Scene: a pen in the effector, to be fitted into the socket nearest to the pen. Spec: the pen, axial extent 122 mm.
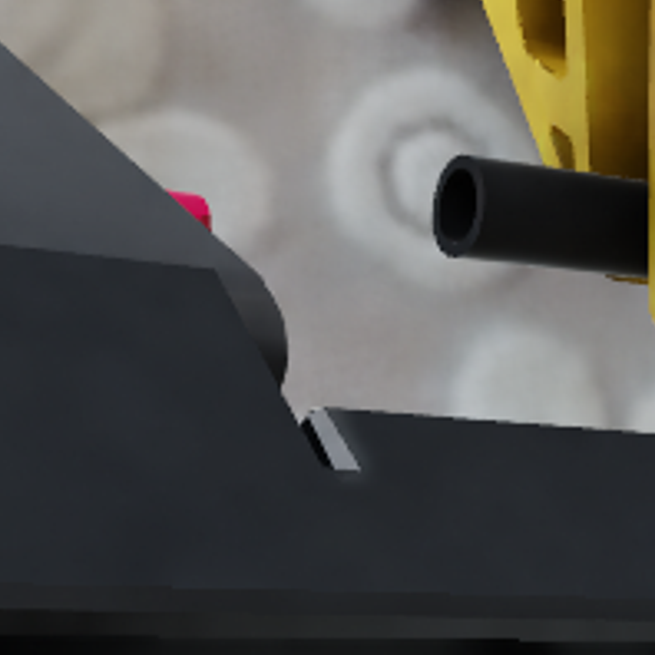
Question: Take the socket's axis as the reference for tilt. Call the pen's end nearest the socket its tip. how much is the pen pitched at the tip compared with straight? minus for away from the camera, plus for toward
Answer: -8°

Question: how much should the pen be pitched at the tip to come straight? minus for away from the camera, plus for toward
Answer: +8°

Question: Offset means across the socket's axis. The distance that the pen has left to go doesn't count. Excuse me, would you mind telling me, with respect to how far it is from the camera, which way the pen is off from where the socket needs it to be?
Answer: Too near the camera

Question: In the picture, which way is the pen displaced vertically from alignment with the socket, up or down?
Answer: Down

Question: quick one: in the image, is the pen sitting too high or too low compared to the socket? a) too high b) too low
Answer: b
